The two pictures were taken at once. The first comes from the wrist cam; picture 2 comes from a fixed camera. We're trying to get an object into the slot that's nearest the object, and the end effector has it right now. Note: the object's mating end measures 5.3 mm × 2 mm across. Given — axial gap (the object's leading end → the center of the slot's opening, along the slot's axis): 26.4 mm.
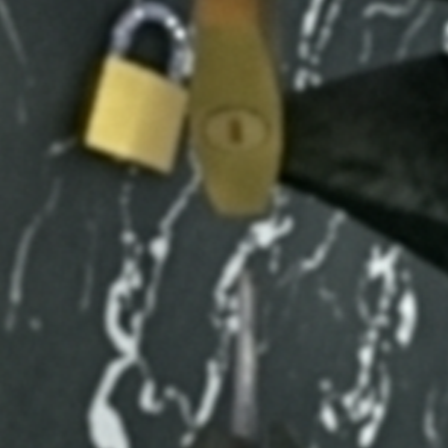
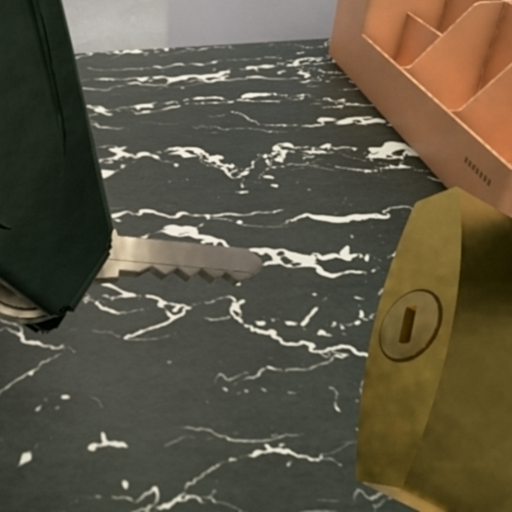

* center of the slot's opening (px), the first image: [235, 131]
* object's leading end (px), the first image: [246, 271]
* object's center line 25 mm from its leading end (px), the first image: [244, 434]
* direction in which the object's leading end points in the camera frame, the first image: [0.01, -0.96, 0.28]
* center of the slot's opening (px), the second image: [407, 324]
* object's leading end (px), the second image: [259, 264]
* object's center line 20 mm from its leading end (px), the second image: [122, 252]
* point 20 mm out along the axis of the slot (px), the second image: [294, 265]
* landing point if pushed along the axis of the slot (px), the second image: [416, 345]
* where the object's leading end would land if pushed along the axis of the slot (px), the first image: [250, 145]
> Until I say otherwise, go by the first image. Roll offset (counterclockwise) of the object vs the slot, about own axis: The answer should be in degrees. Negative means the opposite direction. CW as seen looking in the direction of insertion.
12
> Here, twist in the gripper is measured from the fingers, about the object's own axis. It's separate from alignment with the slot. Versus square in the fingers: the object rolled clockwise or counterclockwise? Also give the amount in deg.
counterclockwise, 15°
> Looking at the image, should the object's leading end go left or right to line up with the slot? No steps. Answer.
left
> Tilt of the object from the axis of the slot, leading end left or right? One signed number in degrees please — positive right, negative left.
-1
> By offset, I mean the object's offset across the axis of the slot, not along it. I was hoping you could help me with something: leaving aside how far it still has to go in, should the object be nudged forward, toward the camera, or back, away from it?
forward
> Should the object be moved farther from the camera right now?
No
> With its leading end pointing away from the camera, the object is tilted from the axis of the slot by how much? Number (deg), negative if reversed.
-22
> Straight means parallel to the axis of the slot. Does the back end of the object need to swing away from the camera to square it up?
No
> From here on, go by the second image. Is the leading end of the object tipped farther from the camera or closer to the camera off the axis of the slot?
farther
